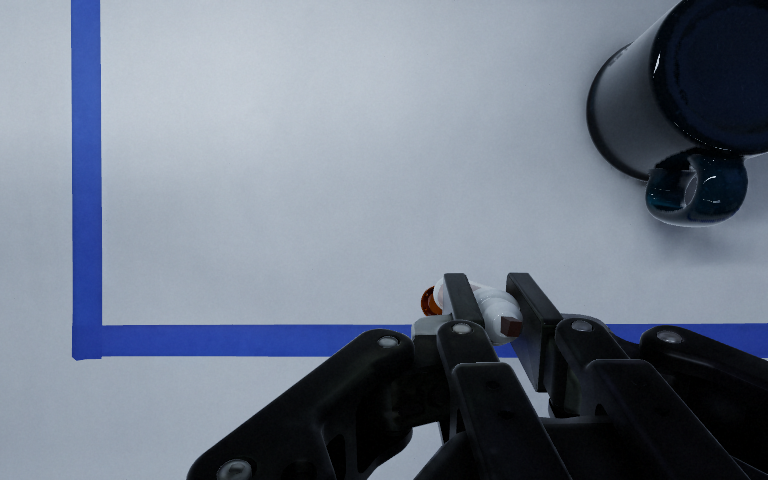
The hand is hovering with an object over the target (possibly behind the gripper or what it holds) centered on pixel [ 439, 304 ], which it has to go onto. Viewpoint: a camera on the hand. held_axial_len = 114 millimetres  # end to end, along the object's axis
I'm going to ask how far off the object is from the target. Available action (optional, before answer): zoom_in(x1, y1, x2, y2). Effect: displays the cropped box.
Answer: zoom_in(410, 240, 510, 340)
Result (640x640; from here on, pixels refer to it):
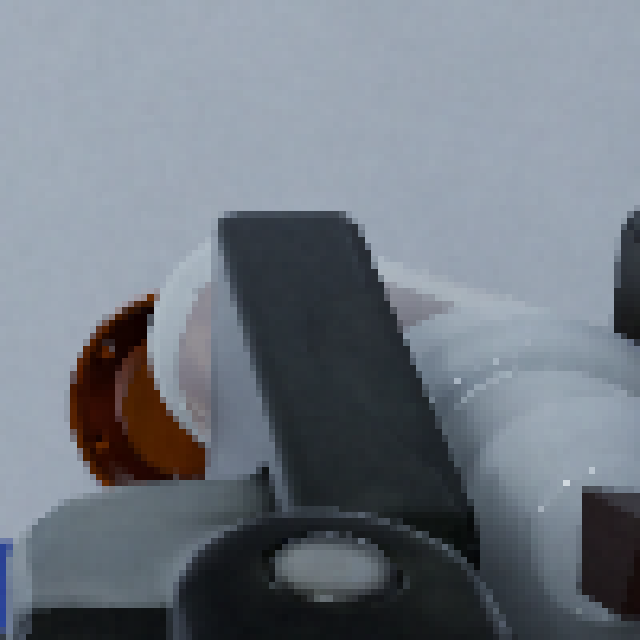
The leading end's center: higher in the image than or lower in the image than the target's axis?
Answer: higher
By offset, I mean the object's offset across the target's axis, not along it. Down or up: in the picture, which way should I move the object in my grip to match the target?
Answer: down
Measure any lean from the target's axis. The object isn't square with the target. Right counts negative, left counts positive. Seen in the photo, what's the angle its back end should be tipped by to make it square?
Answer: 5°
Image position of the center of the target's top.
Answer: (188, 414)
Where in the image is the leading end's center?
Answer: (265, 343)
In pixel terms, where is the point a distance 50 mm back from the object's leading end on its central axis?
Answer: (387, 412)
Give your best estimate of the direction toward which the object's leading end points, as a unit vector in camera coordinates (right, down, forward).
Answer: [-0.01, 0.02, 1.00]
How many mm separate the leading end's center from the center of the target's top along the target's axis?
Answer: Unclear from nearly end-on: probably 0 to 21 mm. A side view would help.
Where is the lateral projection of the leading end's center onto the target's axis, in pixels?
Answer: (190, 422)
